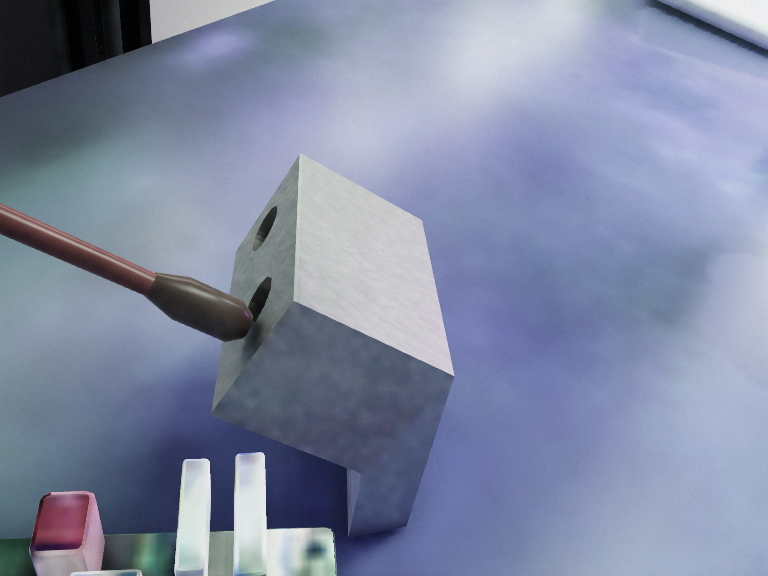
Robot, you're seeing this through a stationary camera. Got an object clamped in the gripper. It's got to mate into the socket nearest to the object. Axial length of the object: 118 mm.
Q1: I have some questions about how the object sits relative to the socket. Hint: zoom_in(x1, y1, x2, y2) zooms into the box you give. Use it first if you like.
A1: zoom_in(70, 210, 300, 440)
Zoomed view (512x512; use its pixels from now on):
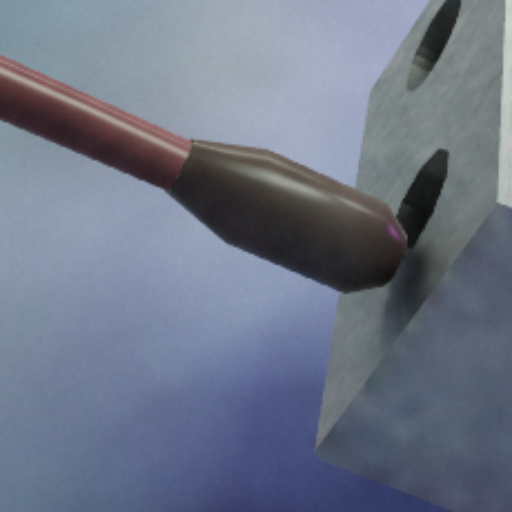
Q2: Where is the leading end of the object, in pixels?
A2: (394, 260)
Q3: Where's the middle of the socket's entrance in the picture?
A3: (416, 207)
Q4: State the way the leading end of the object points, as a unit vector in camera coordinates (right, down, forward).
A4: [0.83, 0.41, 0.38]
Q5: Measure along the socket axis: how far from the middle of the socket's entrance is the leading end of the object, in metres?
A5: 0.0013 m
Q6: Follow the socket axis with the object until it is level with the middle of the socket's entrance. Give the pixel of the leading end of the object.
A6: (407, 266)
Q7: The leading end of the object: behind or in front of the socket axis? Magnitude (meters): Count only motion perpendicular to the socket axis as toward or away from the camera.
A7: 0.0058 m in front
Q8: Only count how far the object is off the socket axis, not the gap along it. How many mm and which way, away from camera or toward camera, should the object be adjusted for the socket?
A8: 5.8 mm away from the camera.
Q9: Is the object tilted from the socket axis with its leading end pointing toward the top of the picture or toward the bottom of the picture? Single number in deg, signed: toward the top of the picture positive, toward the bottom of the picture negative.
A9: 0
